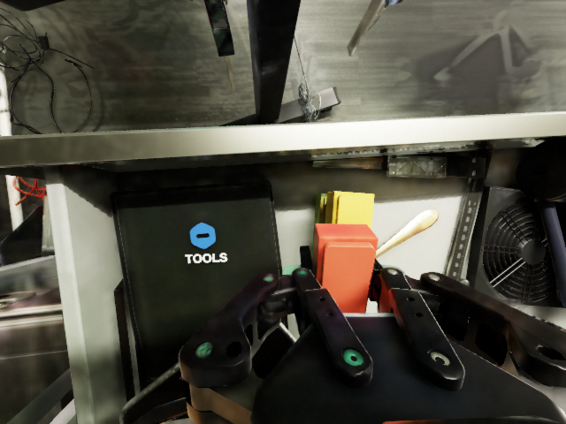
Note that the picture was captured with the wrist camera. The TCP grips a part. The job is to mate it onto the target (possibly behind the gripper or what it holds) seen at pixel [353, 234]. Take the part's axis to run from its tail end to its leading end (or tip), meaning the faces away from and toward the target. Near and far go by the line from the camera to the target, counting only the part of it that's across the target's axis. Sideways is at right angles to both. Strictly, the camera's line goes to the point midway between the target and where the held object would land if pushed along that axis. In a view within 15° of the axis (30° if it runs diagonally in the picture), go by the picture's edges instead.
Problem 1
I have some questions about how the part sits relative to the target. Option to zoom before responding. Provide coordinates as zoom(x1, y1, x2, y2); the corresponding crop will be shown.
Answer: zoom(230, 130, 480, 380)
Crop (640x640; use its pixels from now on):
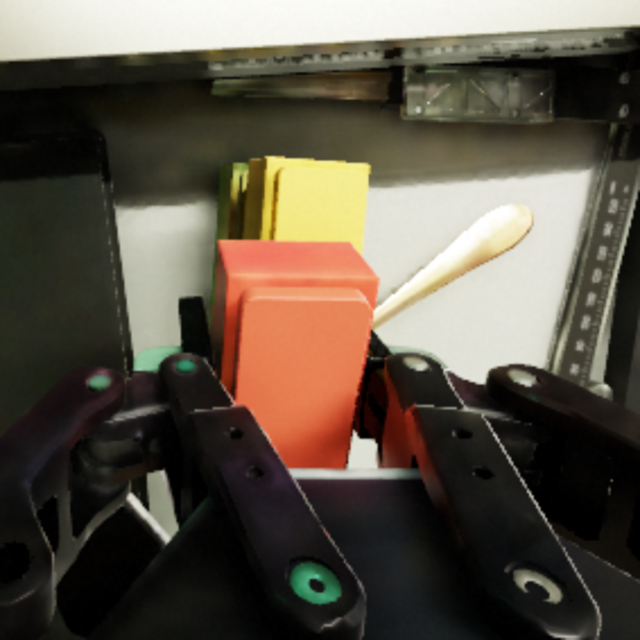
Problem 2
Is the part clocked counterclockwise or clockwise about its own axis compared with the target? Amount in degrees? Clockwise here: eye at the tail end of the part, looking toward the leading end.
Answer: Counterclockwise, 4 deg
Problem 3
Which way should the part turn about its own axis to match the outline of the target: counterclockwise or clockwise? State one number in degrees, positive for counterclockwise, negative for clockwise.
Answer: -4
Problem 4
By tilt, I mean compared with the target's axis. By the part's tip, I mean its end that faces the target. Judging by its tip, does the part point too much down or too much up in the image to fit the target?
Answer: up
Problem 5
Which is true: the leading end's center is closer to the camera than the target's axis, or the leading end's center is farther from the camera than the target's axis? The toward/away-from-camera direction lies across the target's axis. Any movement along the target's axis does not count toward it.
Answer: Closer
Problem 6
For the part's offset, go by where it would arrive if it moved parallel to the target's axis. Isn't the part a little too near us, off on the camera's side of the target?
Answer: Yes
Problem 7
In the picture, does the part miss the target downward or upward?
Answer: It misses downward in the picture.
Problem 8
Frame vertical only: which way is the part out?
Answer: Toward the bottom
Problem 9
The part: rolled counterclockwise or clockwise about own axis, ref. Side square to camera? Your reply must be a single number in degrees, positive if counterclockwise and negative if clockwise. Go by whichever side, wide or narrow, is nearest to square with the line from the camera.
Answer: -20
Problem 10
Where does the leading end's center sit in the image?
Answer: [272, 351]
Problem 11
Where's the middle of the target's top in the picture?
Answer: [317, 268]
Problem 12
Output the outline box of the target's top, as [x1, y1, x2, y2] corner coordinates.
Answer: [263, 164, 370, 369]
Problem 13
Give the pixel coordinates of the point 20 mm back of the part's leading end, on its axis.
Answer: [289, 403]
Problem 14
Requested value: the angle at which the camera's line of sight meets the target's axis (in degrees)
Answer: 24 deg
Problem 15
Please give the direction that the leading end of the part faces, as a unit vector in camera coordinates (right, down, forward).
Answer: [0.03, -0.35, 0.94]
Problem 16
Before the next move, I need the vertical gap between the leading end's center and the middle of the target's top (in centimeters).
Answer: 1.68 cm
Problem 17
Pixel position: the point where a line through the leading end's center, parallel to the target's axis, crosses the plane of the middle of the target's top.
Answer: [253, 334]
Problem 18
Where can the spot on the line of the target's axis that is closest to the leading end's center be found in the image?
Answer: [343, 277]
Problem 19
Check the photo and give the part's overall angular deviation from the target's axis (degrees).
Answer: 19 deg
